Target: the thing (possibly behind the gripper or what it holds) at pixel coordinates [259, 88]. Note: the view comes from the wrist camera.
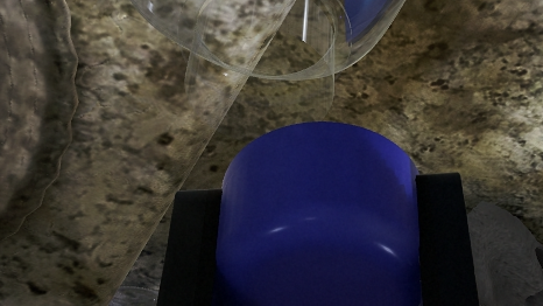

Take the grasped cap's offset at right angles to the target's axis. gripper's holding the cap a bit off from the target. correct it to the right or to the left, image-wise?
to the left
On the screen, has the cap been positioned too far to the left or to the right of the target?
It has been positioned too far to the right.
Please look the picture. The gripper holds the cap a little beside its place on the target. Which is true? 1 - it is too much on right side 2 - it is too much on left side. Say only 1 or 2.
1
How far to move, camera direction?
3.4 mm toward the camera.
